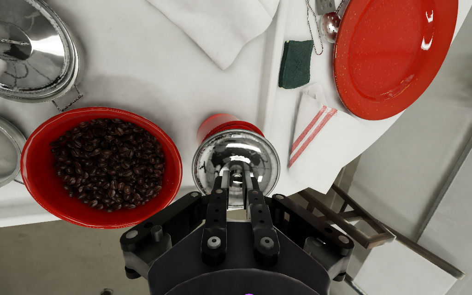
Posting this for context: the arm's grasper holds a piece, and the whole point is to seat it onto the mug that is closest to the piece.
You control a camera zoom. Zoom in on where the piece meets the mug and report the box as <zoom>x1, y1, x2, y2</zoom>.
<zoom>120, 70, 310, 260</zoom>
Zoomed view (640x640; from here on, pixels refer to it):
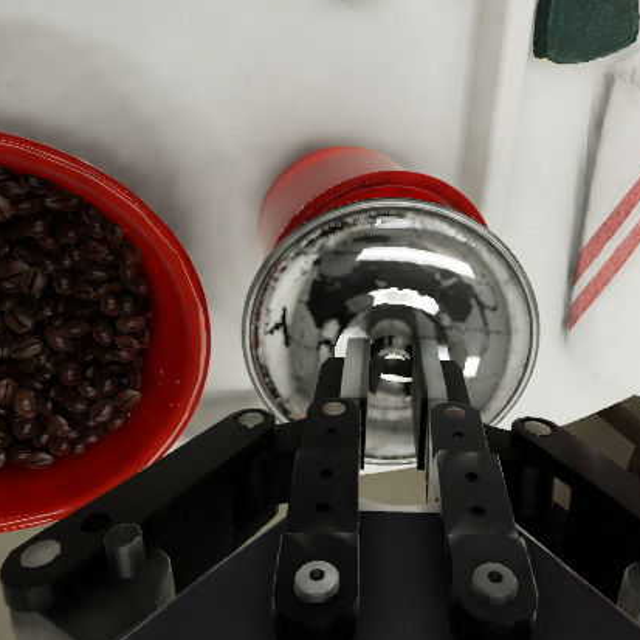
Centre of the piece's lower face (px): (391, 339)
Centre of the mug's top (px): (388, 295)
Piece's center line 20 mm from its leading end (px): (392, 371)
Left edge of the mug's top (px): (264, 311)
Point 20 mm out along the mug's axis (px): (404, 319)
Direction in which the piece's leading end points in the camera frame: [-0.01, -0.35, 0.94]
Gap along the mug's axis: 34.0 mm
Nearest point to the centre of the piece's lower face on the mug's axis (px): (417, 337)
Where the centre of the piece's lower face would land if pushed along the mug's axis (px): (364, 296)

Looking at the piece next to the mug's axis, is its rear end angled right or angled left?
Left

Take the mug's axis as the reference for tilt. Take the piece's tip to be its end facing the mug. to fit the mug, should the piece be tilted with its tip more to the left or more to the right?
left

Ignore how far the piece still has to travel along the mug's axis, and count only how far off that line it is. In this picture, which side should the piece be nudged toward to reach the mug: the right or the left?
It should be nudged toward the right.
